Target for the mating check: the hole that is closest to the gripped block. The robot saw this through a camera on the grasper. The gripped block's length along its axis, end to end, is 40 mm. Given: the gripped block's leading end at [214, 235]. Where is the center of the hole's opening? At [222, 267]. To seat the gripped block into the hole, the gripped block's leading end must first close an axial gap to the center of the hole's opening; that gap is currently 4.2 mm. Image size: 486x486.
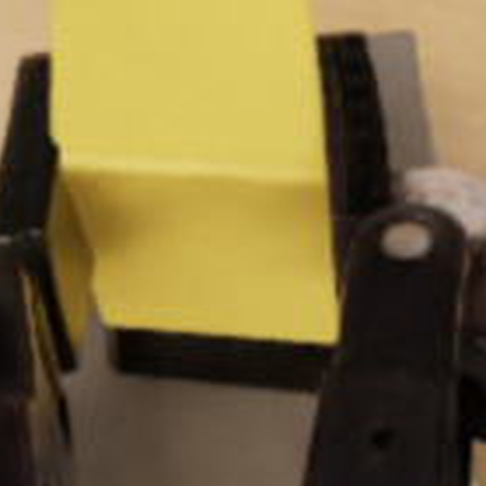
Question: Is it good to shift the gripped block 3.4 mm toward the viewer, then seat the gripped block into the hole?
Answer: Not yet. Swing the gripped block's tail end 11 deg toward the viewer, pivoting on its leading end. Then make that move, and push it straight in.
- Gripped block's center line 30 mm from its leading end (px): [191, 107]
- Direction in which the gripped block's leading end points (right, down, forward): [0.05, 0.57, 0.82]
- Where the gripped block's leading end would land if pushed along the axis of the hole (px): [215, 245]
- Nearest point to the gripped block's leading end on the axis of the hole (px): [221, 256]
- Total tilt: 11 deg
